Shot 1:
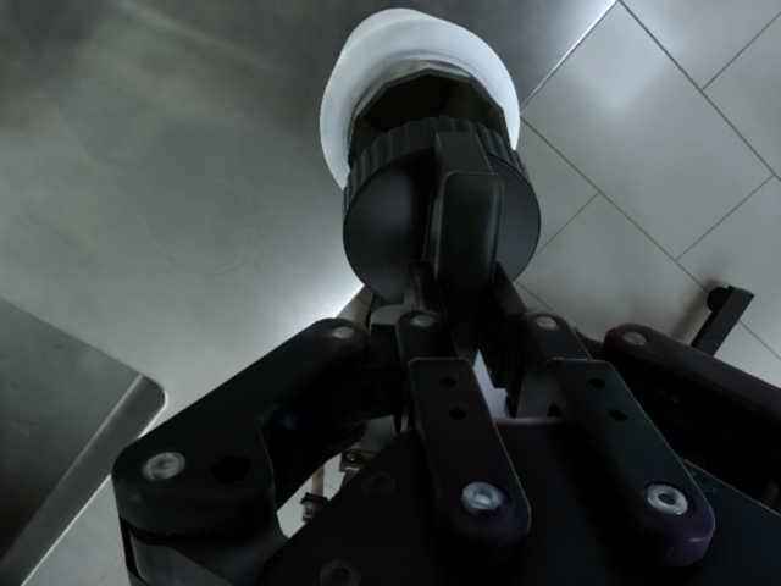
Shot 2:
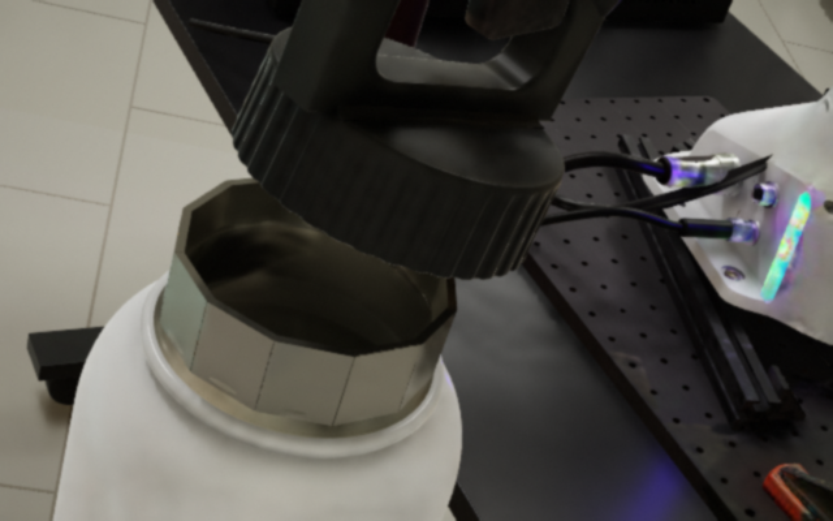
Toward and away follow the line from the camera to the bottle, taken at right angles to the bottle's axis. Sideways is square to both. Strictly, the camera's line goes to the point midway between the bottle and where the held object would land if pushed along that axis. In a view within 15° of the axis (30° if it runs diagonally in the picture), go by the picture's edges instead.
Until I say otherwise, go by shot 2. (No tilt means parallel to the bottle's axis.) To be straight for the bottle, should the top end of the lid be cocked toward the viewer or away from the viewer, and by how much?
Toward the viewer, 9°
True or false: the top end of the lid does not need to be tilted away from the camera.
True
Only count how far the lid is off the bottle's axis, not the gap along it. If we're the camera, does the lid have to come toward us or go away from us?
toward us
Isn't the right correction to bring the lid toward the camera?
Yes
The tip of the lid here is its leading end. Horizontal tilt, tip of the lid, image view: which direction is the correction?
Right
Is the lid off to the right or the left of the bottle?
It's off to the right.
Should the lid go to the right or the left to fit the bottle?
It should go to the left.
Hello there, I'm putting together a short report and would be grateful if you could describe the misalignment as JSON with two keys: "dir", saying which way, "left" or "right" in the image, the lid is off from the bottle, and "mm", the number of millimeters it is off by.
{"dir": "right", "mm": 8}
